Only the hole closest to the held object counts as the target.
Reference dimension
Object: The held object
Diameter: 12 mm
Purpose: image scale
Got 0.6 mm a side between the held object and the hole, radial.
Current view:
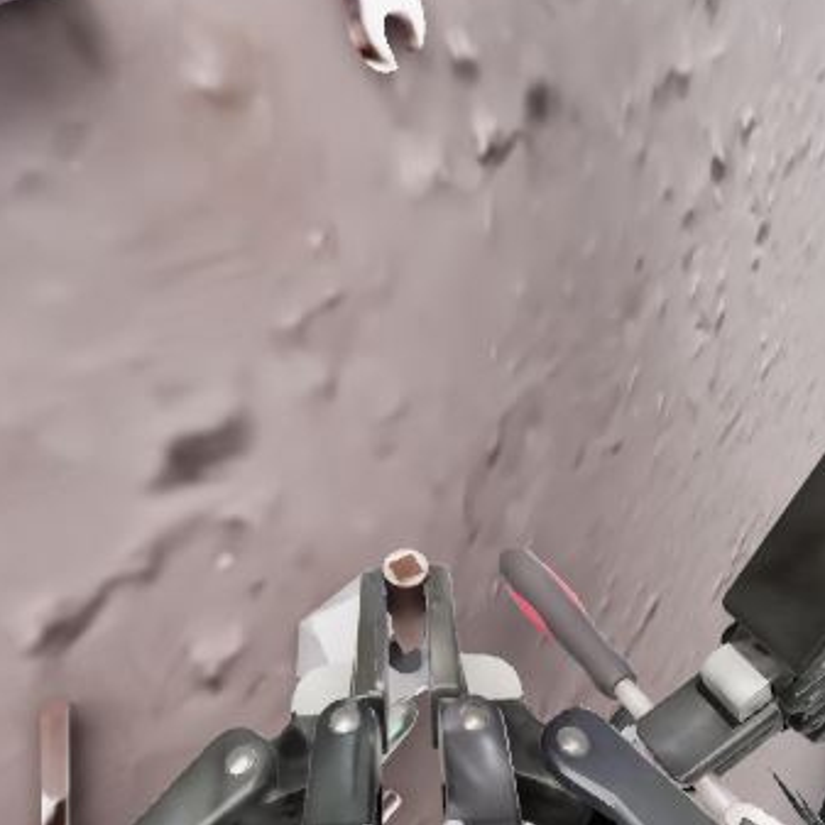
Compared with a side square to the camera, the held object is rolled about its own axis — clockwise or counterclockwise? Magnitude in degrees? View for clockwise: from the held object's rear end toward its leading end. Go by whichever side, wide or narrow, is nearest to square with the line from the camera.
counterclockwise, 25°
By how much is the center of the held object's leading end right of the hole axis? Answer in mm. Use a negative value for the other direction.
-0.5
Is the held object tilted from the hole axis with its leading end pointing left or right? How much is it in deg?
right, 6°
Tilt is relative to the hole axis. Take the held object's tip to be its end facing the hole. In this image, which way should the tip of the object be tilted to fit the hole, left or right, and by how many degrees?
Left, 6 degrees
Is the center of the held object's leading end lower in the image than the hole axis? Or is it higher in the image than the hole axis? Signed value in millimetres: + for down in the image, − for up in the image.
-0.6
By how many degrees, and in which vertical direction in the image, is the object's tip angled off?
22° down
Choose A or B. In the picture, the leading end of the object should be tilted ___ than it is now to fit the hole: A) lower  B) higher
B
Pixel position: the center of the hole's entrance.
(406, 650)
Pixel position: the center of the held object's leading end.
(409, 641)
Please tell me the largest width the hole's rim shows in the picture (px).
46 px
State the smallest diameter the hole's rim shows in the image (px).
43 px
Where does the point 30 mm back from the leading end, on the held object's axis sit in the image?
(406, 577)
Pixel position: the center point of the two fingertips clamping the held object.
(405, 593)
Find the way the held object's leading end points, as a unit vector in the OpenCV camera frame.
[0.01, 0.76, 0.65]
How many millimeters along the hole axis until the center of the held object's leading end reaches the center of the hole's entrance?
Hard to tell when looking along the axis: roughly 8 to 28 mm. A side view would help.
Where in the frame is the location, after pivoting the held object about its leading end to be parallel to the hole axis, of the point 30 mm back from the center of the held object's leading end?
(418, 621)
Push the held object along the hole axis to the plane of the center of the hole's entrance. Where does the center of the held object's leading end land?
(405, 648)
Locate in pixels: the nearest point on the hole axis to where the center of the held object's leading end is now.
(410, 643)
